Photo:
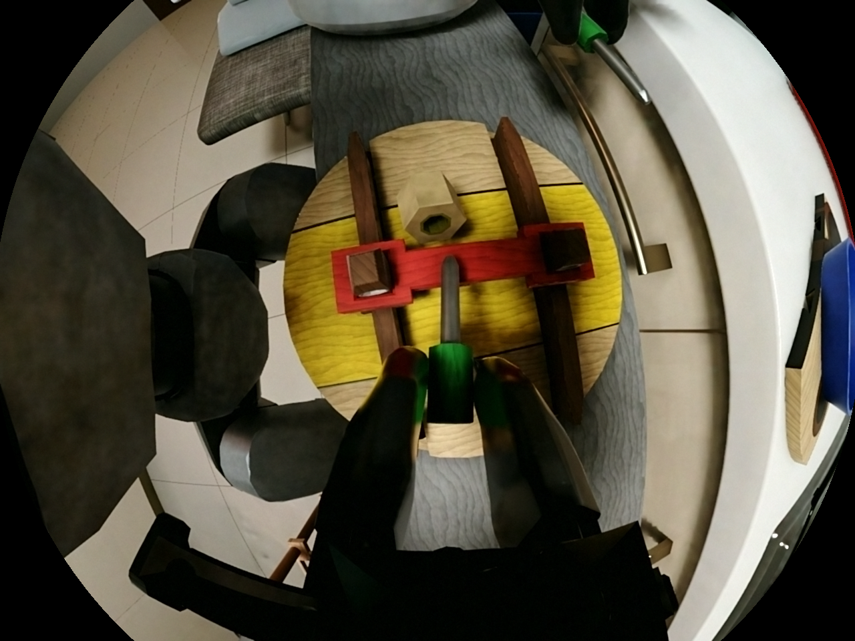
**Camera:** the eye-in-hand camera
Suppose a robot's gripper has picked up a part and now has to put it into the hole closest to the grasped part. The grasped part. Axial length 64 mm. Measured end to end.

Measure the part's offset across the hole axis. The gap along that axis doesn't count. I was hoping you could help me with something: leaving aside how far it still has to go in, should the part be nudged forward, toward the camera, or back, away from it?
forward

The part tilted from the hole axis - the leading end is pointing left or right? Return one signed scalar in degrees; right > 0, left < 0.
13

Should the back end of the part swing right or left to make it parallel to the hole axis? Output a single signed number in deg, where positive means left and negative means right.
-13
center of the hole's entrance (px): (435, 224)
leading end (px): (449, 257)
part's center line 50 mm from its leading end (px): (450, 382)
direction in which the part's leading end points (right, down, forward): [0.03, -0.92, 0.38]
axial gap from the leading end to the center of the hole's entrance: 16.5 mm
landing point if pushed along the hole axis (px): (440, 227)
